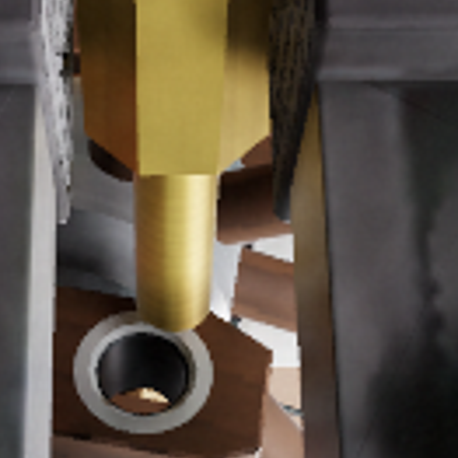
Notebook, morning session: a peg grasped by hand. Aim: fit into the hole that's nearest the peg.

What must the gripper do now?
Shift the peg 1.8 mm left and 4.7 mm towards the camera. Then guide it straight in.
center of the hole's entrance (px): (143, 371)
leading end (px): (173, 307)
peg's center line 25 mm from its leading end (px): (177, 43)
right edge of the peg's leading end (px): (210, 308)
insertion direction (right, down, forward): [0.01, 0.60, 0.80]
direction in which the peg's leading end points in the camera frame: [0.03, 0.62, 0.78]
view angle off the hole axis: 29 degrees
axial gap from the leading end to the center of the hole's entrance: 0.4 mm
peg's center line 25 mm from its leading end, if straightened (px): (188, 51)
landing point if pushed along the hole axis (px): (173, 310)
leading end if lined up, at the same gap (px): (143, 368)
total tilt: 2 degrees
